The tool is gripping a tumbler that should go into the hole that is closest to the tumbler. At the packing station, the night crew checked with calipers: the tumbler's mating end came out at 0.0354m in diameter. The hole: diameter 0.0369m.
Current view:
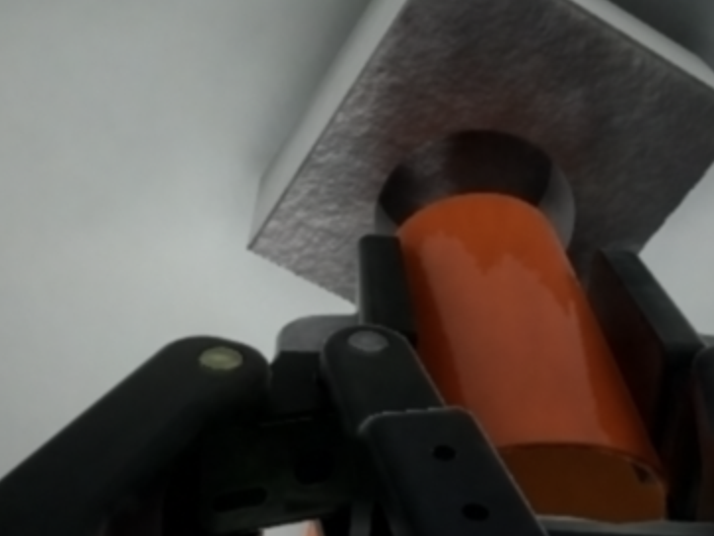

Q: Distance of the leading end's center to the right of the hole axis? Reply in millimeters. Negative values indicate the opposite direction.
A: -1.8
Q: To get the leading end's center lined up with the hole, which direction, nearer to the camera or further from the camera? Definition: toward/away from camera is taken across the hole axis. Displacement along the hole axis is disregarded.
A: nearer
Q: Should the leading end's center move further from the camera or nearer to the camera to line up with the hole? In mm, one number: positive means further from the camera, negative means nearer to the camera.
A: -2.2
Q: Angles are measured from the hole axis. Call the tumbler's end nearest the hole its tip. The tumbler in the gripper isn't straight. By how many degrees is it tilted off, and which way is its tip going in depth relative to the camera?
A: 17°, tip toward the camera
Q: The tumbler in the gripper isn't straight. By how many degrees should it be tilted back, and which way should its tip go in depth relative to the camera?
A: 17°, tip away from the camera
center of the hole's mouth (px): (474, 221)
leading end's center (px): (470, 252)
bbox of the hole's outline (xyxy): [374, 129, 574, 306]
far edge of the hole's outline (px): (492, 304)
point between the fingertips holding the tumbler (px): (489, 290)
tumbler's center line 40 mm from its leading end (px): (510, 446)
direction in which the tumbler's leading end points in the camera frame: [-0.05, -0.66, 0.75]
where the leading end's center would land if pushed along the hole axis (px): (466, 234)
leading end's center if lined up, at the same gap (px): (478, 239)
